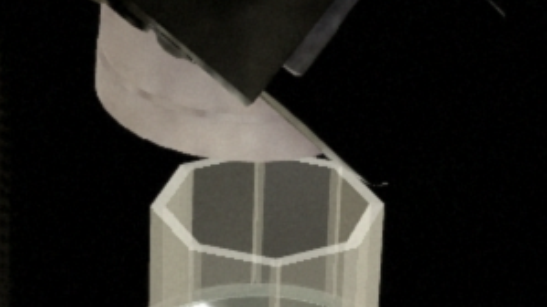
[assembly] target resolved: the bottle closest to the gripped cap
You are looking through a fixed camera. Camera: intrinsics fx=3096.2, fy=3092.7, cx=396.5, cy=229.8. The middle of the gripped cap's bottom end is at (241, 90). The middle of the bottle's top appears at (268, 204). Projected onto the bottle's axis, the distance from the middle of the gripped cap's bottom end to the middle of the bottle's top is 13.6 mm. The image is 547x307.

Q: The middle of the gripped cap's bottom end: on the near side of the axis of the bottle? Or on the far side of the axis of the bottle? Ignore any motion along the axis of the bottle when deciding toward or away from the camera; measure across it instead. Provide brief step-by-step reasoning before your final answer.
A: Leading end at (241, 90), bottle at (268, 204)
Gap along the axis ≈ 13.6 mm
Pushed straight on, it lands at (237, 207)
Its miss has a component of 4.2 px to the near side
Scale that way ≈ 4.94 px/mm
Offset = 4.2 / 4.94 = 0.9 mm
=> Near side
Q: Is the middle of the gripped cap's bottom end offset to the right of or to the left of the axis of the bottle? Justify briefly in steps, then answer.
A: Leading end at (241, 90), bottle at (268, 204)
Gap along the axis ≈ 13.6 mm
Pushed straight on, it lands at (237, 207)
Its miss has a component of 30.2 px left
Scale that way ≈ 9.76 px/mm
Offset = 30.2 / 9.76 = 3.1 mm
=> Left
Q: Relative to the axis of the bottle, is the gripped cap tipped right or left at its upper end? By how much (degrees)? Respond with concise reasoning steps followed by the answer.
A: Leading end at (241, 90)
10 mm back along its center line: (247, 1)
If it were straight, that would be at (243, 1)
The difference has a component of 3.6 px right
At about 10.16 px/mm, that's 3.6 / 10.16 = 0.4 mm
Its upper end leans asin(0.4 / 10) = 2° that way, so its leading end points left
=> 2° right
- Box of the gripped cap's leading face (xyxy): [96, 23, 385, 163]
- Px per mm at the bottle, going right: 9.7
